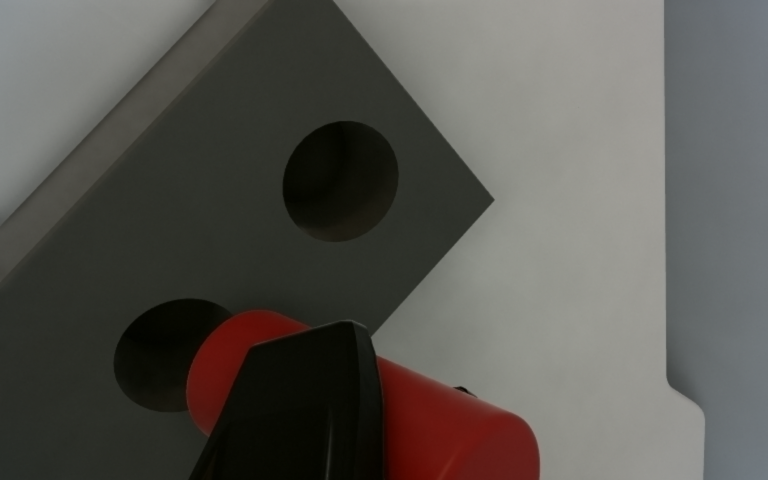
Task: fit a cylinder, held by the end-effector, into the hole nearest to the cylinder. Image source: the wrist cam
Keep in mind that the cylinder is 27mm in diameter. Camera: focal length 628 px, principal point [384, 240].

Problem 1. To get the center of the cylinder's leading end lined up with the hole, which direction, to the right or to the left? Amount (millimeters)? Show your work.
Leading end at [246, 373], hole at [182, 356]
Gap along the axis ≈ 18.1 mm
Pushed straight in, it lands at [226, 332]
Its miss has a component of 49.3 px to the right
Scale that way ≈ 4.72 px/mm
Offset = 49.3 / 4.72 = 10.4 mm
So: 10.4 mm left
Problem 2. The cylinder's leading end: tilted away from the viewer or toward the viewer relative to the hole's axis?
Away
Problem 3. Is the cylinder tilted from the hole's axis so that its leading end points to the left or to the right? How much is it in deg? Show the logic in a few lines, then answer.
Leading end at [246, 373]
30 mm back along its center line: [343, 430]
If it were straight, that would be at [292, 469]
The difference has a component of 63.3 px to the right
At about 6.23 px/mm, that's 63.3 / 6.23 = 10.2 mm
Its back end leans asin(10.2 / 30) = 20° that way, so its leading end points to the left
So: 20° left
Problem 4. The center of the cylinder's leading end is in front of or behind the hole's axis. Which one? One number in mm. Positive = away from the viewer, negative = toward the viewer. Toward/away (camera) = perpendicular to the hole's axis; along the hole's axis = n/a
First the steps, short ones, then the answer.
Leading end at [246, 373], hole at [182, 356]
Gap along the axis ≈ 18.1 mm
Pushed straight in, it lands at [226, 332]
Its miss has a component of 5.6 px toward the viewer
Scale that way ≈ 3.86 px/mm
Offset = 5.6 / 3.86 = 1.5 mm
So: -1.5
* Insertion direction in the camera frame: [-0.43, -0.33, 0.84]
